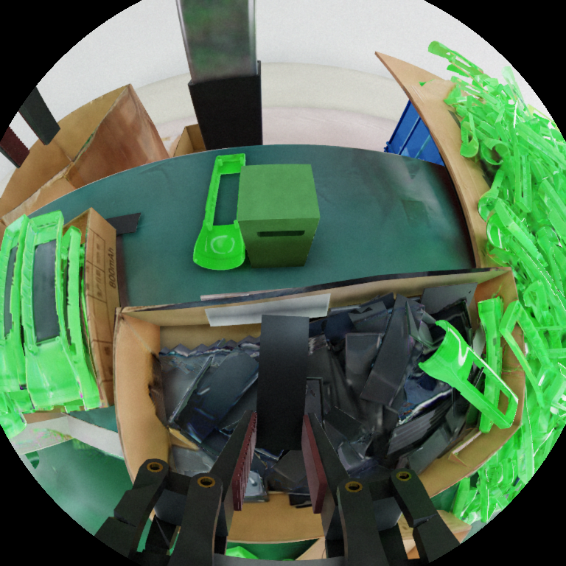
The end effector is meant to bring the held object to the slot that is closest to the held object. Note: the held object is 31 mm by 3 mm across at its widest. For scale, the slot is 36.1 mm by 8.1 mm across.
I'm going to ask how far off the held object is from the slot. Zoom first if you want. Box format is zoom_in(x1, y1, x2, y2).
zoom_in(80, 220, 400, 540)
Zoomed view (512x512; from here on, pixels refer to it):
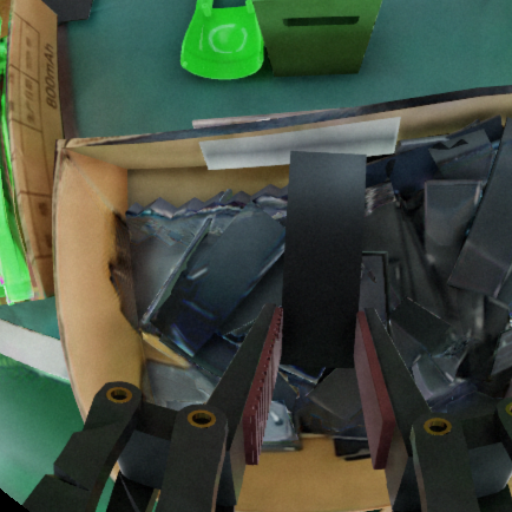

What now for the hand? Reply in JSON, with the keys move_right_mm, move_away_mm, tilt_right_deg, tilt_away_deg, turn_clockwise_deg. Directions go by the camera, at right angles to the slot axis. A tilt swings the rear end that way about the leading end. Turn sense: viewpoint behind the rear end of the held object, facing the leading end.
{"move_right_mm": 0.0, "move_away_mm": 2.8, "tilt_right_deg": 6, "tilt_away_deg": -1, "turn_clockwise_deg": 2}
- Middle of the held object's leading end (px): (328, 153)
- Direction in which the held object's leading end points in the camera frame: [0.05, -0.96, 0.27]

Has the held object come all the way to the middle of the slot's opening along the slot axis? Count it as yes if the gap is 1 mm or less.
No
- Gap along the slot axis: 62.7 mm
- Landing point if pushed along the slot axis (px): (320, 18)
